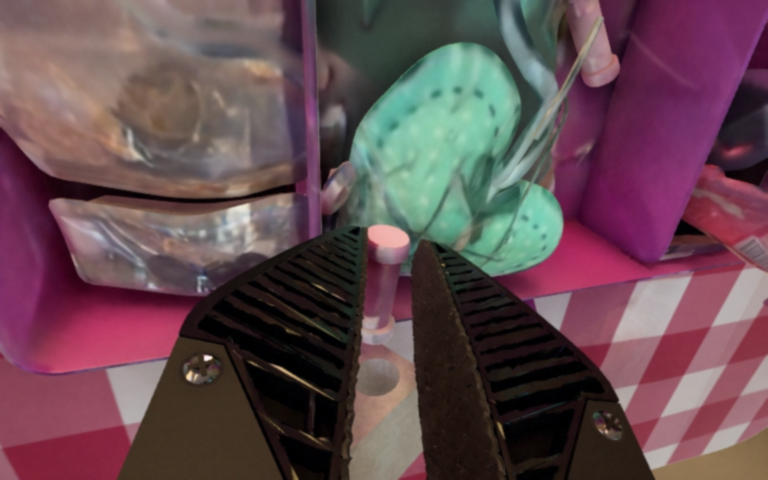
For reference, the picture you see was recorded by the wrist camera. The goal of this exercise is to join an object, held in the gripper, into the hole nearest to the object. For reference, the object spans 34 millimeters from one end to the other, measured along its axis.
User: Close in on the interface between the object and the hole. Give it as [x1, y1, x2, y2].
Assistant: [230, 200, 460, 430]
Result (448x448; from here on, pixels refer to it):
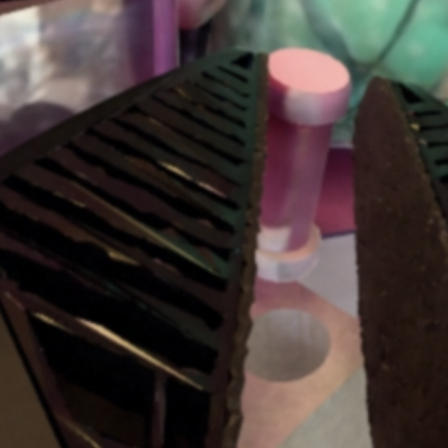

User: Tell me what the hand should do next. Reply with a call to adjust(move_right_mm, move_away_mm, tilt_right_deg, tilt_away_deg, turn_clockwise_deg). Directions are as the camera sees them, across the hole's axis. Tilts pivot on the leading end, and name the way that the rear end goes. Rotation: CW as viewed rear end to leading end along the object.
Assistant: adjust(0.0, -2.8, -12, 2, 0)

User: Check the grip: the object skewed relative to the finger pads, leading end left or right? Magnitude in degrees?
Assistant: right, 4°
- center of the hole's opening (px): (282, 343)
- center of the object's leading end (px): (276, 255)
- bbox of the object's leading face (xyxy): [236, 228, 316, 285]
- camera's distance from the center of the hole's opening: 13.8 cm
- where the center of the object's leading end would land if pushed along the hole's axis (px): (281, 330)
